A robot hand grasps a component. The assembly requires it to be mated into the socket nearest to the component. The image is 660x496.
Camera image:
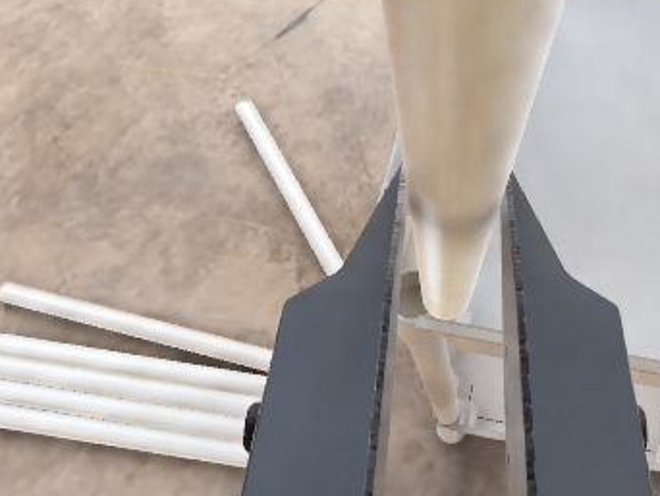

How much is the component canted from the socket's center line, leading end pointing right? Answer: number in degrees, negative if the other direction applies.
-1
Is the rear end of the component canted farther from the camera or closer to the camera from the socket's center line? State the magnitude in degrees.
closer, 9°
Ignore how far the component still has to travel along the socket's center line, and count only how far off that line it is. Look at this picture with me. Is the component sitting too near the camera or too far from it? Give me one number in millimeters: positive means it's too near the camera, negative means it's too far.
+8.2 mm
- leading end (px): (446, 294)
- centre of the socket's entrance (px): (412, 295)
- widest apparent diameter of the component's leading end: 50 px
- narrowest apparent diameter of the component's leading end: 48 px
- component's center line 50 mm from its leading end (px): (449, 266)
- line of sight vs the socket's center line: 16°
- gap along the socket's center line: 19.3 mm
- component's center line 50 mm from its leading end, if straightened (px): (437, 236)
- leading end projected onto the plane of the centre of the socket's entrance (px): (449, 311)
